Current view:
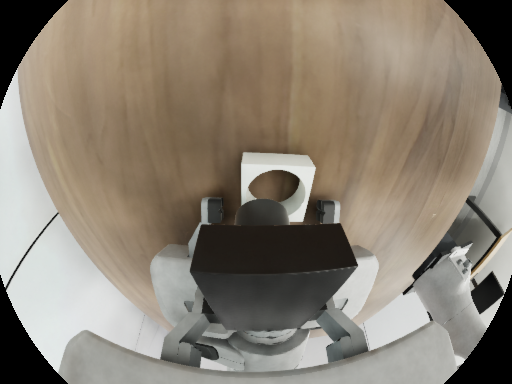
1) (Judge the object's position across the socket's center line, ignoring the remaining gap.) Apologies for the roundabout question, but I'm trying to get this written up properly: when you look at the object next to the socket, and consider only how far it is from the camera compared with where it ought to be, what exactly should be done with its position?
Move it closer to the camera
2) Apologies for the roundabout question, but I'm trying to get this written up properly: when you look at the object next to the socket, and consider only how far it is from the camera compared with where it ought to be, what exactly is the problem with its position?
It's too far from the camera
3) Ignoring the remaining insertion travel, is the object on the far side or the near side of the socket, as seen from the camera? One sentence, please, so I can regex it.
It is on the far side.
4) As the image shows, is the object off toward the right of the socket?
No
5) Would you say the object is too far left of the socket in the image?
Yes
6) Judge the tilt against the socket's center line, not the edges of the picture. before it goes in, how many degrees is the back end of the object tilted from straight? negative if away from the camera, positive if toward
-3°
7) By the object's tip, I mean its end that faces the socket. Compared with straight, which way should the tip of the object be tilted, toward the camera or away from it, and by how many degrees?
Away from the camera, 3°
